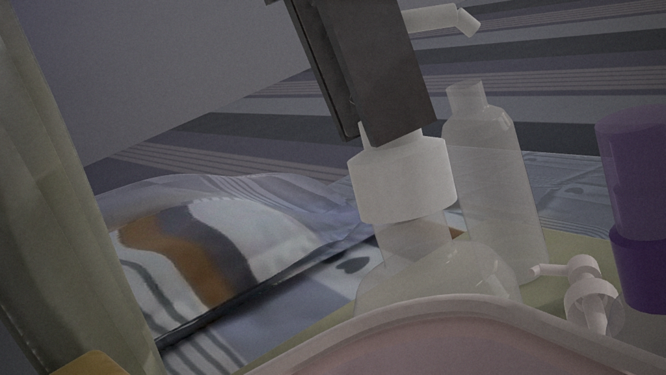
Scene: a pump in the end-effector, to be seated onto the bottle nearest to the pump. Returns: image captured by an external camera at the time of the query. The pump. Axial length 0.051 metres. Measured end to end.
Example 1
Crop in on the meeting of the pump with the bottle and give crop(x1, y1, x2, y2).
crop(310, 80, 540, 310)
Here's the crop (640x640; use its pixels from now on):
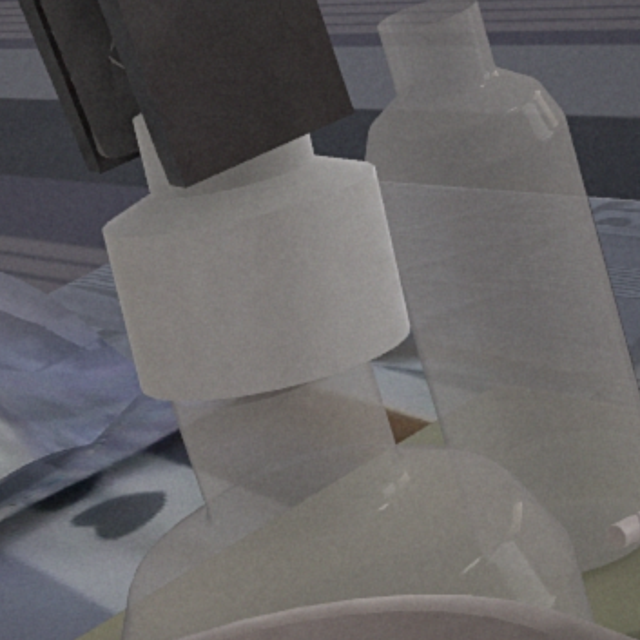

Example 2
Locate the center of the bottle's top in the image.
[304, 488]

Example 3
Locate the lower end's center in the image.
[275, 361]

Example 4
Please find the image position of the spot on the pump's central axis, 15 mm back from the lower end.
[243, 201]

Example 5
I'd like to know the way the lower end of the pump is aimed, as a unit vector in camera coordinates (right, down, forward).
[0.20, 0.96, 0.18]

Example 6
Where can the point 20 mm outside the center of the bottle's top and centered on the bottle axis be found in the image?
[243, 299]

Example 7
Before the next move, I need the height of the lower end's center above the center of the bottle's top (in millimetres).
15 mm

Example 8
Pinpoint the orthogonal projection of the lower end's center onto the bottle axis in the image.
[257, 343]

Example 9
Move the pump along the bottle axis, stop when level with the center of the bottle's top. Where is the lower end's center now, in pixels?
[322, 509]

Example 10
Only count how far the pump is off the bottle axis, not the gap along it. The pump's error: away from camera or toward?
Toward the camera.

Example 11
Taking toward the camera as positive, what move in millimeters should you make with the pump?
-6 mm

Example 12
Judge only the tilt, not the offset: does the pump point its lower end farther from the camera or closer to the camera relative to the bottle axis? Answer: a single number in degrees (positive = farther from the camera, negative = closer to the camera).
-7

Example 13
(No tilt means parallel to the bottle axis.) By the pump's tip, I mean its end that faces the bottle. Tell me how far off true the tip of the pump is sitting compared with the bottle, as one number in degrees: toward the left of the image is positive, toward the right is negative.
7°

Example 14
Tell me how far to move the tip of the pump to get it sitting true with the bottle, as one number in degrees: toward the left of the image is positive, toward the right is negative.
-7°
